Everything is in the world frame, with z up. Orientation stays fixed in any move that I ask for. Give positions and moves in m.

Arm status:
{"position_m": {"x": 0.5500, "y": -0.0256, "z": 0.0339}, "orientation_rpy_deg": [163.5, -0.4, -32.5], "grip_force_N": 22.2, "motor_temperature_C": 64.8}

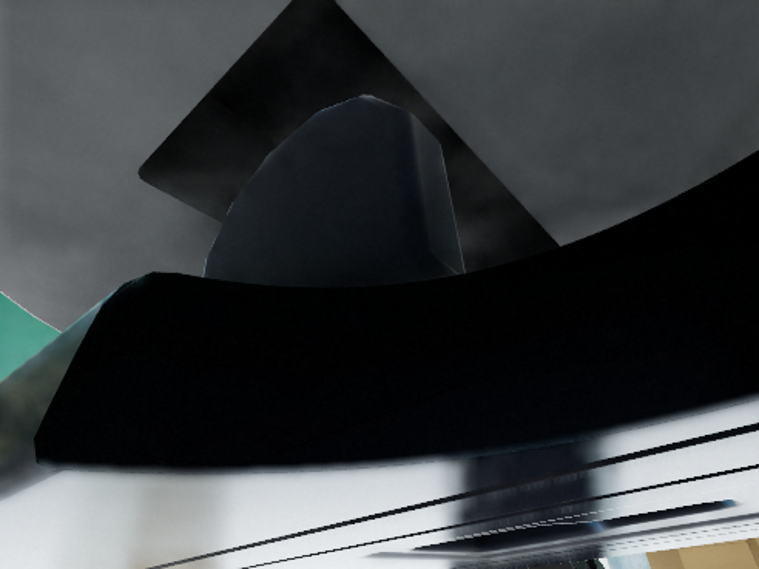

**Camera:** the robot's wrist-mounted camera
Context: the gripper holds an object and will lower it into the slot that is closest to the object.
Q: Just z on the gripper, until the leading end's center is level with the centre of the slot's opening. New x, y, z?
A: {"x": 0.5500, "y": -0.0256, "z": 0.0314}
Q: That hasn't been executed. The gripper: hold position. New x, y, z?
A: {"x": 0.5500, "y": -0.0256, "z": 0.0339}
